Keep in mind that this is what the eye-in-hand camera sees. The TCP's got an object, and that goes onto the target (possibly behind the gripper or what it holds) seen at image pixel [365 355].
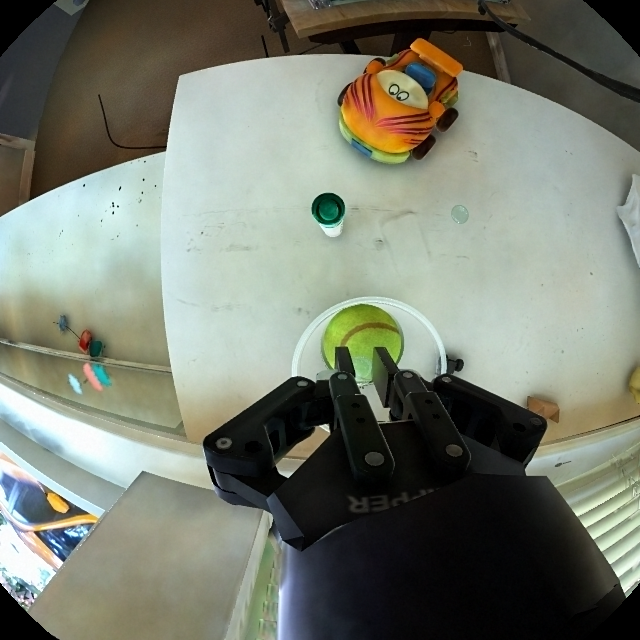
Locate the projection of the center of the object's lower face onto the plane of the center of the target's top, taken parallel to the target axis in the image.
x=355, y=354
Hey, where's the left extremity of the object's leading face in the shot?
x=342, y=372
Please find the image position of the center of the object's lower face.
x=358, y=369
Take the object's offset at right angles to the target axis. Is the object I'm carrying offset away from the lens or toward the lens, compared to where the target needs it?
It's offset toward the lens.
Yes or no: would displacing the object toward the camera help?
No
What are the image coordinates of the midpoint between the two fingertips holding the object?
x=359, y=361
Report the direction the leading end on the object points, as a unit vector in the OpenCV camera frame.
[-0.03, -0.33, 0.94]
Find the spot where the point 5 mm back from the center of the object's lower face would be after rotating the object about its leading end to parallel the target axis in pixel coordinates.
x=358, y=372
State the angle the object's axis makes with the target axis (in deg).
8
